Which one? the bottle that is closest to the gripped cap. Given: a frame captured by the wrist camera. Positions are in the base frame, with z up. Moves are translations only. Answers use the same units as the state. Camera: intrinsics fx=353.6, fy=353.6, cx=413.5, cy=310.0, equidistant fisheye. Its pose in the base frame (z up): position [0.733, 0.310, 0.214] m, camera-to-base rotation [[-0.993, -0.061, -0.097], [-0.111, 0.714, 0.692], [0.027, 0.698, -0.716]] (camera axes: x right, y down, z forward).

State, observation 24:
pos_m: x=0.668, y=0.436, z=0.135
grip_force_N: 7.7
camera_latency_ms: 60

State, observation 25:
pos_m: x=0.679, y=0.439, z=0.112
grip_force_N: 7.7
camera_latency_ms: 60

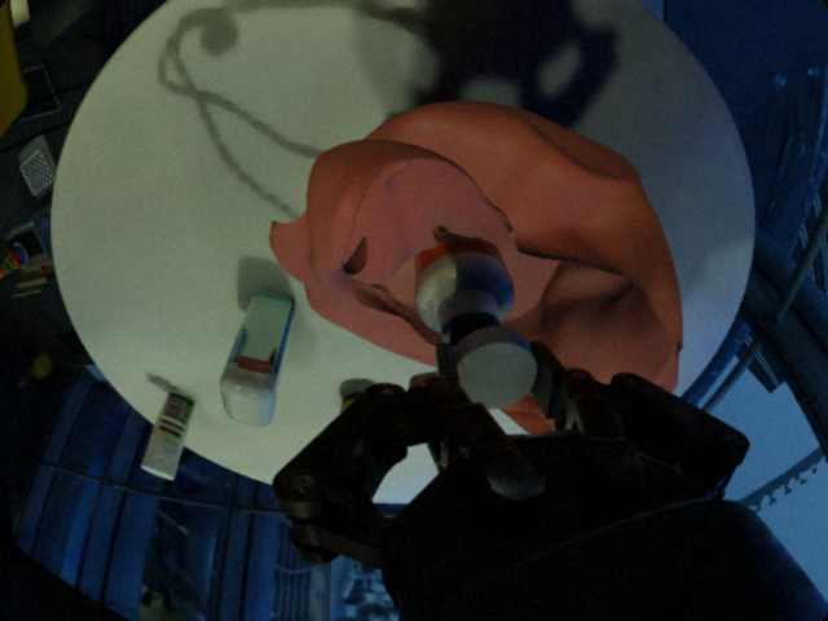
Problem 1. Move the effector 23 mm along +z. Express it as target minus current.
x=0.000, y=0.000, z=0.023
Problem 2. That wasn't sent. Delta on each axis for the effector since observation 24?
x=0.011, y=0.003, z=-0.023
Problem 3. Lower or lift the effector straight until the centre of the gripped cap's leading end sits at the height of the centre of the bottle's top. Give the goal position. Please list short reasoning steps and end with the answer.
Now at x=0.679, y=0.439, z=0.112
Move by x=0.000, y=0.000, z=-0.021
x: 0.679 + 0.000 = 0.679
y: 0.439 + 0.000 = 0.439
z: 0.112 - 0.021 = 0.091
Final answer: x=0.679, y=0.439, z=0.091
